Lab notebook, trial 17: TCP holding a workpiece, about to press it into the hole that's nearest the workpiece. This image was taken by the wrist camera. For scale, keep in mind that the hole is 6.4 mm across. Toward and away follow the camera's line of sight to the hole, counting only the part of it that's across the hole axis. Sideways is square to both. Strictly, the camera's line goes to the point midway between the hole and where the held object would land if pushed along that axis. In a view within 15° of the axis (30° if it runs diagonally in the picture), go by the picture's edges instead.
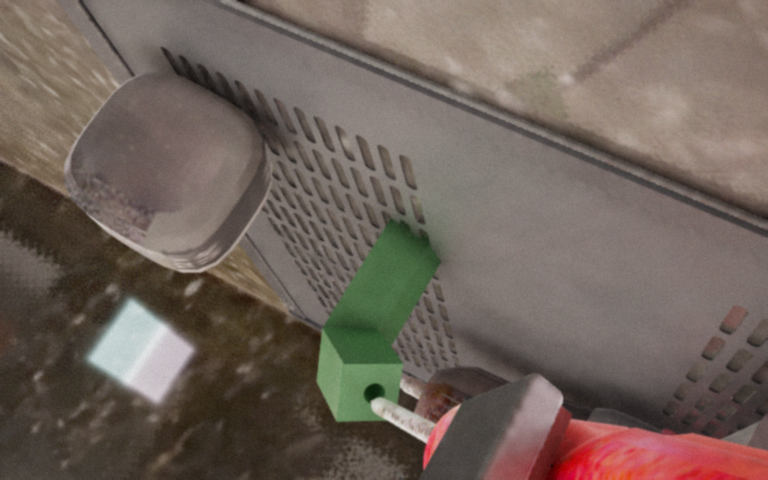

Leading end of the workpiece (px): [372, 401]
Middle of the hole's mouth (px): [374, 393]
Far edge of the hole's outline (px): [379, 401]
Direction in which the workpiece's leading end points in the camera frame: [-0.24, 0.06, 0.97]
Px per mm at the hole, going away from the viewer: 3.0
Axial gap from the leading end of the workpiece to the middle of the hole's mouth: 2 mm
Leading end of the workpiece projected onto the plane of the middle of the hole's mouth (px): [370, 398]
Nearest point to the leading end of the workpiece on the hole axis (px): [376, 396]

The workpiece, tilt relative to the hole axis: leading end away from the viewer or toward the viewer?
Away

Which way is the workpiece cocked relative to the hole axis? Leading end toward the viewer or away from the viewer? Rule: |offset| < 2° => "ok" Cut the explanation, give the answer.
Away

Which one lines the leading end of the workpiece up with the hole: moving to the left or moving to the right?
Right

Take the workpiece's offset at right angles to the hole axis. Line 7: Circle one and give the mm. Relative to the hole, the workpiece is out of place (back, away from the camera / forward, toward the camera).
Back, away from the camera, 1 mm

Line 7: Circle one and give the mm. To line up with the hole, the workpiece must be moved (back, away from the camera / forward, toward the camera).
Forward, toward the camera, 1 mm
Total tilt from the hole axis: 19°
